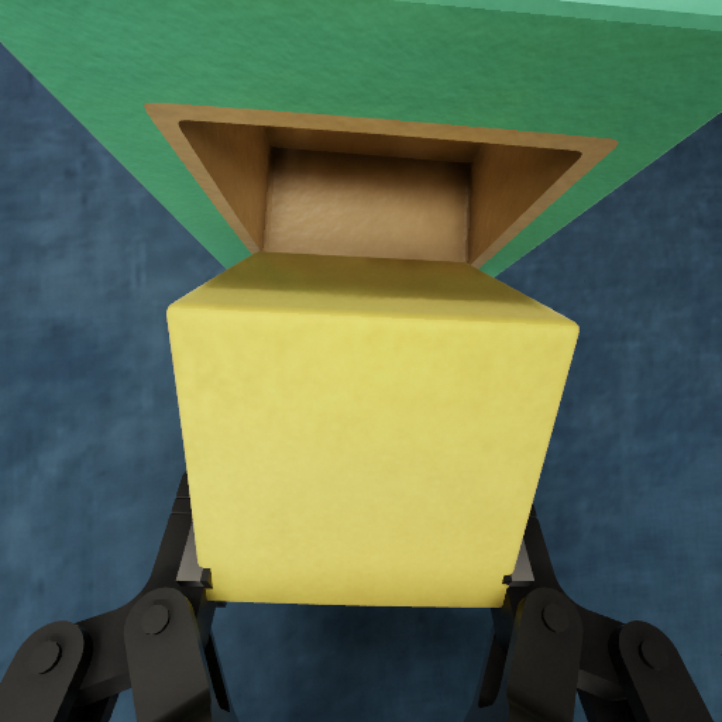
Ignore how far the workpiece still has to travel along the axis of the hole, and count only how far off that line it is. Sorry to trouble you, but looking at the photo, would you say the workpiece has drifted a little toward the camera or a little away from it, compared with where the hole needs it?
toward
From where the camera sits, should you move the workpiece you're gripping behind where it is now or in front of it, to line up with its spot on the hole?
Behind
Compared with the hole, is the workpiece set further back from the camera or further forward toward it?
Further forward
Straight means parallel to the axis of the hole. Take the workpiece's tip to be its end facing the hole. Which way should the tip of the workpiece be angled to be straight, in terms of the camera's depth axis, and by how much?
Away from the camera, 25°
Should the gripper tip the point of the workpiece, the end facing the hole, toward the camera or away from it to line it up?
Away from it
